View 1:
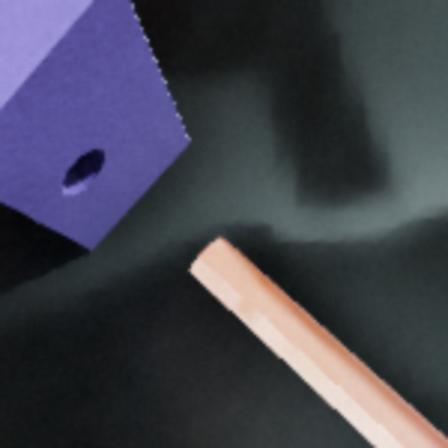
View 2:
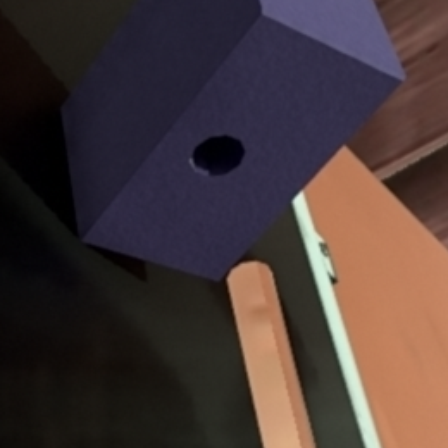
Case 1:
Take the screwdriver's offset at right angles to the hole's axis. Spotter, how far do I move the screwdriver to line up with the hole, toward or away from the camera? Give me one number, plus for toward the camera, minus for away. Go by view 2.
+4.1 mm
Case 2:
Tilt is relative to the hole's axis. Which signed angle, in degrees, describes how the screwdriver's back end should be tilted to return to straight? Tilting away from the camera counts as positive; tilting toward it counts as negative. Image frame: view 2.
+1.5°
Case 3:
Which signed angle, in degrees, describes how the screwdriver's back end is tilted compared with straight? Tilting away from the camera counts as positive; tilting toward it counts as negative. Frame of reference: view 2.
-1.5°
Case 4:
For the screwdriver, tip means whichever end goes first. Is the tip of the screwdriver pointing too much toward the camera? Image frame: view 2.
No
